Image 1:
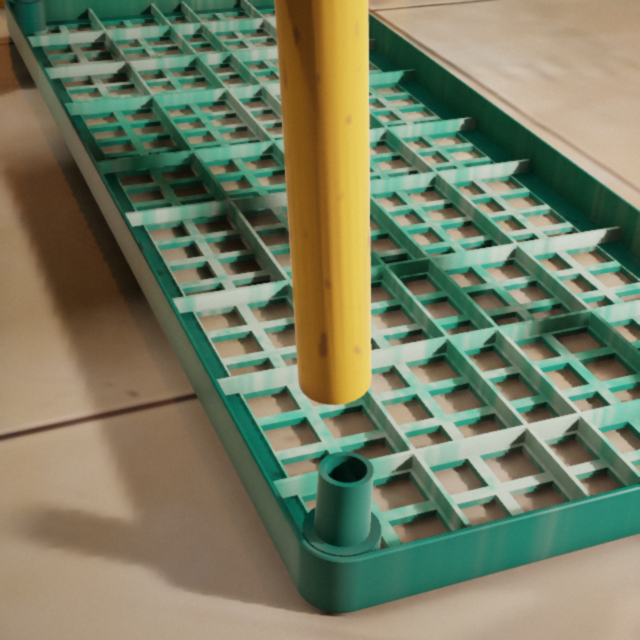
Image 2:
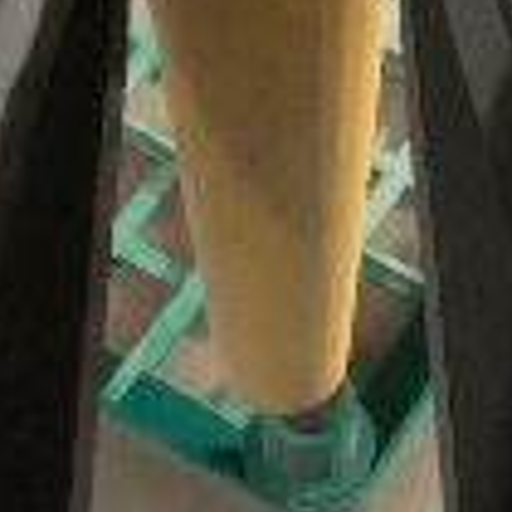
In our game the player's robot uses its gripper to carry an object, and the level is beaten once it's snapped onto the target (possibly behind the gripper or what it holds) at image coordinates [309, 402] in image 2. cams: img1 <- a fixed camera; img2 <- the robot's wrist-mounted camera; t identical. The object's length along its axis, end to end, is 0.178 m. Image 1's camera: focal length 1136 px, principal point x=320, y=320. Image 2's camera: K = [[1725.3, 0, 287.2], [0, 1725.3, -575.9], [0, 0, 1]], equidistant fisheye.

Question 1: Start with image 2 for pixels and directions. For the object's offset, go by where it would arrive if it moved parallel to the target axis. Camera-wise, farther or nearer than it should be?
Nearer
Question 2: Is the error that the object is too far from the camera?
No
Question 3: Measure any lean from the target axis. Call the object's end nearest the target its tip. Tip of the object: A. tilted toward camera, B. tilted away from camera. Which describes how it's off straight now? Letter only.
B
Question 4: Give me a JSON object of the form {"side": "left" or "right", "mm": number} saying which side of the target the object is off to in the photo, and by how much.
{"side": "left", "mm": 4.1}
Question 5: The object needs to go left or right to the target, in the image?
Right
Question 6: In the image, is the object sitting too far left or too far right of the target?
Left
